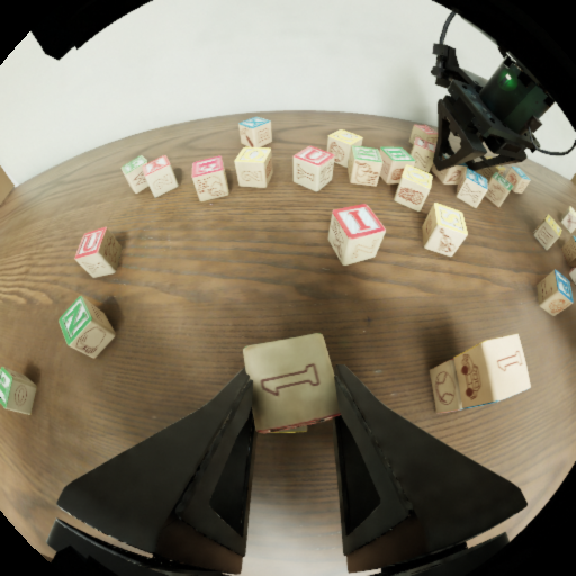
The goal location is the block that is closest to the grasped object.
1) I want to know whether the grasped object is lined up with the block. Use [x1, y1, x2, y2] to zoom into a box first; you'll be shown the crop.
[200, 310, 370, 480]
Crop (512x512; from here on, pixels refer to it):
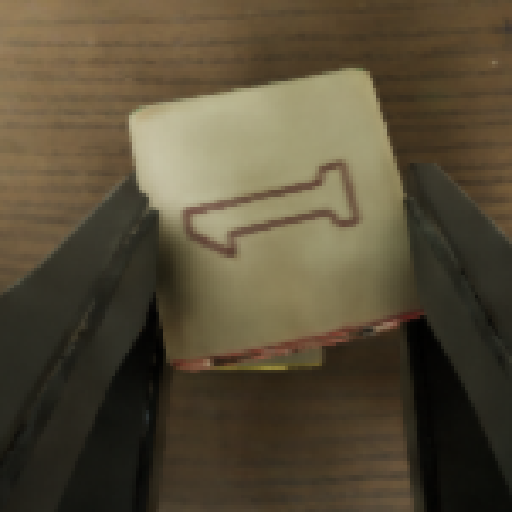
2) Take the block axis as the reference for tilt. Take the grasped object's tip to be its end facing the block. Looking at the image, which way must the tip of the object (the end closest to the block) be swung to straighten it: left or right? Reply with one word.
right
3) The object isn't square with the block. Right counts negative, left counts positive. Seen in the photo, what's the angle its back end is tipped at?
-2°
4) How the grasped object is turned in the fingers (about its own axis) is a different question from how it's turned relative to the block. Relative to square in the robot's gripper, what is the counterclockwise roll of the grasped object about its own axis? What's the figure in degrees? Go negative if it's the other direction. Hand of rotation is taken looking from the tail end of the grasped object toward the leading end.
12
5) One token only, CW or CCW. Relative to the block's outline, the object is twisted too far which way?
CCW
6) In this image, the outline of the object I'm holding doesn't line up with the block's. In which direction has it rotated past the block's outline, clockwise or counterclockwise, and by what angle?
Counterclockwise, 10°.
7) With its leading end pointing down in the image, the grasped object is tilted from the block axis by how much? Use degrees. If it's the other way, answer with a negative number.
4
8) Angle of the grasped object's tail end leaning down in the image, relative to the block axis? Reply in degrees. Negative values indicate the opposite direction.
-4
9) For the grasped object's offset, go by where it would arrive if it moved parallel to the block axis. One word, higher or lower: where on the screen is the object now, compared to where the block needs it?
higher
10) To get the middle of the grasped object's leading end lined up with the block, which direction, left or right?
Left
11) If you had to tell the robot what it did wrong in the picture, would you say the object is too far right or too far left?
I'd say it's too far right.
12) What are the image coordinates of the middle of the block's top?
[223, 275]
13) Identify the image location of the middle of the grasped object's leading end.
[270, 255]
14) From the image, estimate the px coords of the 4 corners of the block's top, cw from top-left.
[133, 182], [312, 178], [320, 367], [131, 369]
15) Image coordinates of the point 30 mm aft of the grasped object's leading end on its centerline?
[277, 208]
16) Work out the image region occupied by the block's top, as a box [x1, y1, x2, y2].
[131, 178, 320, 369]
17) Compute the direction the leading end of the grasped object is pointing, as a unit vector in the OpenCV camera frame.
[-0.02, 0.57, 0.82]
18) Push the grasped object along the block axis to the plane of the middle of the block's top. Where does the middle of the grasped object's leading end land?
[270, 259]
